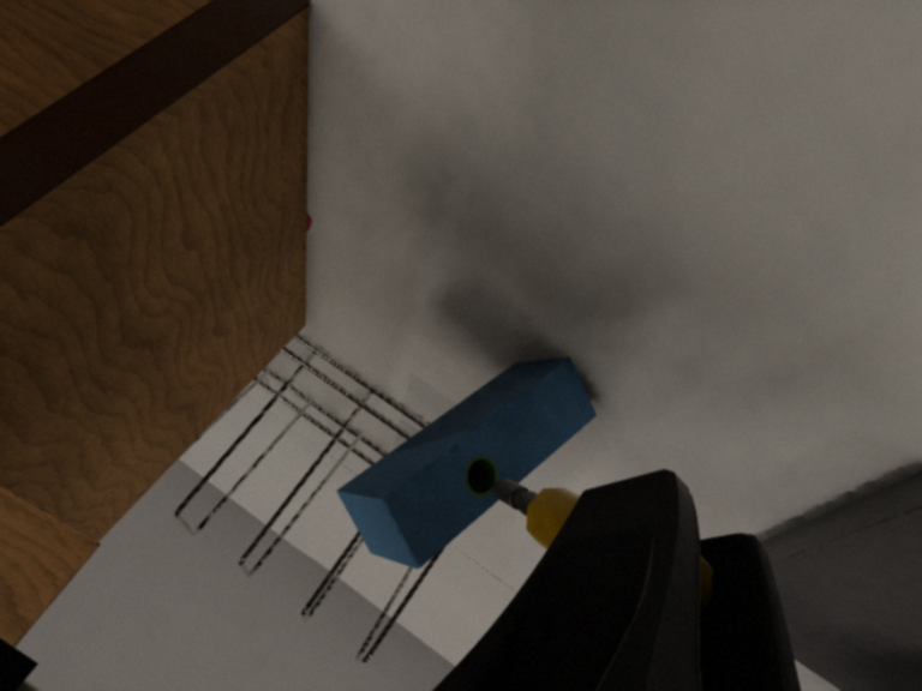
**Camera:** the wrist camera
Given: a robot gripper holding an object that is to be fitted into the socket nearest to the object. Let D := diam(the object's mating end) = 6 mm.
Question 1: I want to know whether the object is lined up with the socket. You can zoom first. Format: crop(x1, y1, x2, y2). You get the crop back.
crop(380, 380, 610, 610)
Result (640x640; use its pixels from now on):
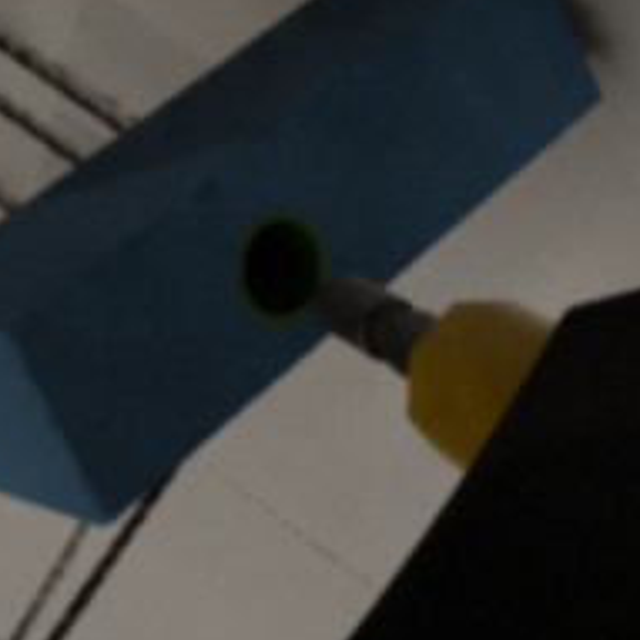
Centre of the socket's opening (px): x=282, y=268
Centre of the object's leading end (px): x=324, y=293
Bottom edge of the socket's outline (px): x=277, y=316
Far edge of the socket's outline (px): x=319, y=272
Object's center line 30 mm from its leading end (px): x=480, y=380
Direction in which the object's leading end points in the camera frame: [-0.38, -0.05, 0.93]
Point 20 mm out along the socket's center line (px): x=402, y=280
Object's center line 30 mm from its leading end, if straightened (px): x=541, y=318
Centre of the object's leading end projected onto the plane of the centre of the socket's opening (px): x=232, y=282
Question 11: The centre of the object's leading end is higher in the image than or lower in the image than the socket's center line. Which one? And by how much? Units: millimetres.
Lower, 2 mm
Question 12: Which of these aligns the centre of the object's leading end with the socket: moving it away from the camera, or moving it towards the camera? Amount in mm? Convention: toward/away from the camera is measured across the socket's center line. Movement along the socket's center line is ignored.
Away, 6 mm
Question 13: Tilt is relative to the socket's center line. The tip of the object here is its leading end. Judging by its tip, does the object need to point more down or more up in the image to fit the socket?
down
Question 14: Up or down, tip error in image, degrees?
Up 11°
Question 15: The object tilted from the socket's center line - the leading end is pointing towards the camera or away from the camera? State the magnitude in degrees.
Away, 11°
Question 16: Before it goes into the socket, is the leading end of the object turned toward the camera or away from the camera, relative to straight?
away
